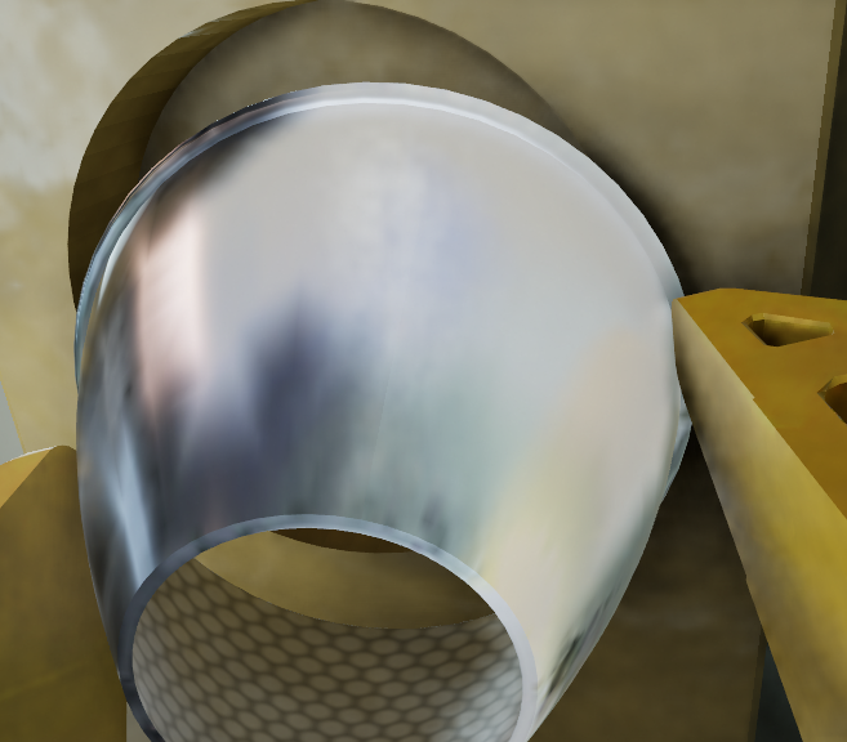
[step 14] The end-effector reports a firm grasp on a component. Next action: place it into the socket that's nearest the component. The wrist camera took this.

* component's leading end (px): (380, 404)
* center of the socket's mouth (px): (331, 316)
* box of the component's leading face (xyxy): [77, 81, 693, 637]
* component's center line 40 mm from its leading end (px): (335, 637)
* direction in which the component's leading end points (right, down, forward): [0.06, -0.43, 0.90]
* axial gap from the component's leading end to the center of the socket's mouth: 9.3 mm
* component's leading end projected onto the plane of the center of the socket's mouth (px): (397, 372)
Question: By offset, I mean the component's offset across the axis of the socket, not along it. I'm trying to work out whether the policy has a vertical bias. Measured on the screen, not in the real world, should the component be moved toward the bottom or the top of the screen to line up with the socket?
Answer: Top
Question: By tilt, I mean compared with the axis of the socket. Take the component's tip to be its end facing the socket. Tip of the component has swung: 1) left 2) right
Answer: 1
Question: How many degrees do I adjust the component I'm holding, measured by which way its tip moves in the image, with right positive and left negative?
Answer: 9°
